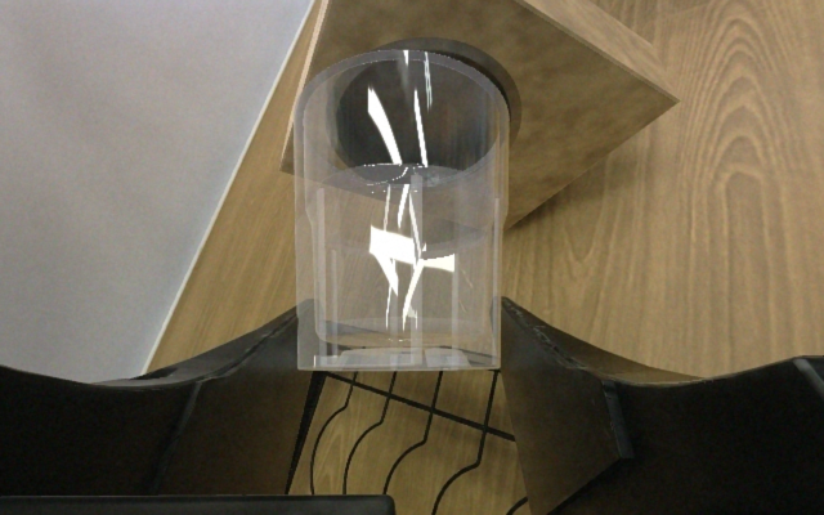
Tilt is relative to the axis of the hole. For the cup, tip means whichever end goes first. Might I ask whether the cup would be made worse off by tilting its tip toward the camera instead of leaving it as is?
Yes
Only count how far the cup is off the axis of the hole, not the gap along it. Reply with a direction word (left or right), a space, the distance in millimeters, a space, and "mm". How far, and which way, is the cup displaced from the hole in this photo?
left 9.3 mm
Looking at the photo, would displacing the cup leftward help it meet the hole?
No
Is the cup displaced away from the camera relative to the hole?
No
